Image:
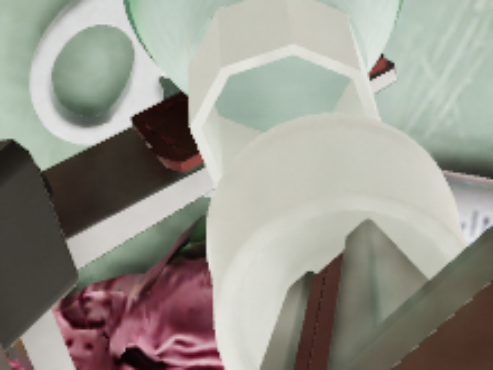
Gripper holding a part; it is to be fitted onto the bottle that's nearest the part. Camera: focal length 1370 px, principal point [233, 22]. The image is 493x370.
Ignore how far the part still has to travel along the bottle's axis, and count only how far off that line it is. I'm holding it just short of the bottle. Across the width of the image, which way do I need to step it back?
To the left.

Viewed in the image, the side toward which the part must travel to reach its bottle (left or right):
Left

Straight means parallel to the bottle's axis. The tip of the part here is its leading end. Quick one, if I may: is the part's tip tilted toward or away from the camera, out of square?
Away

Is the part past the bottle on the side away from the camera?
Yes
